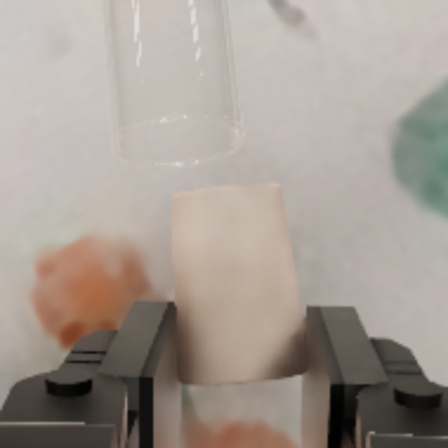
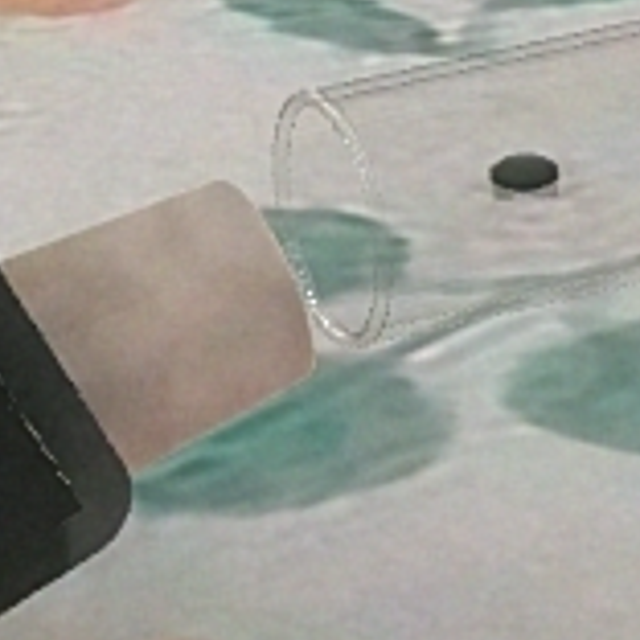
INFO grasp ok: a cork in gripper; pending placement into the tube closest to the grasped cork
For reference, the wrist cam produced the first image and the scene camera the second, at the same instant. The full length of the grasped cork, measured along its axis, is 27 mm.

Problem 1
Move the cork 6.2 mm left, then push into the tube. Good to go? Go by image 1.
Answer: No. Tilt the cork's tail end 13 degrees towards the camera, pivoting on its leading end. Then make that move, and push it straight in.
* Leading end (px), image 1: (225, 189)
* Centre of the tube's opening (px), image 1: (178, 146)
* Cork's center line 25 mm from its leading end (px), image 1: (242, 362)
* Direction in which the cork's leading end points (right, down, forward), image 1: [-0.10, -1.00, -0.01]
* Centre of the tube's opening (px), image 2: (323, 221)
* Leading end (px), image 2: (267, 275)
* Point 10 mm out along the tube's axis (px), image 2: (199, 248)
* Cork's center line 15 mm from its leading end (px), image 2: (84, 361)
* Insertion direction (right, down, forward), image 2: [0.91, -0.19, 0.38]
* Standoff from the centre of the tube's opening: 7.3 mm
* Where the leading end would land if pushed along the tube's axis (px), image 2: (358, 255)
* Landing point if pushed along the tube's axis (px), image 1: (220, 142)
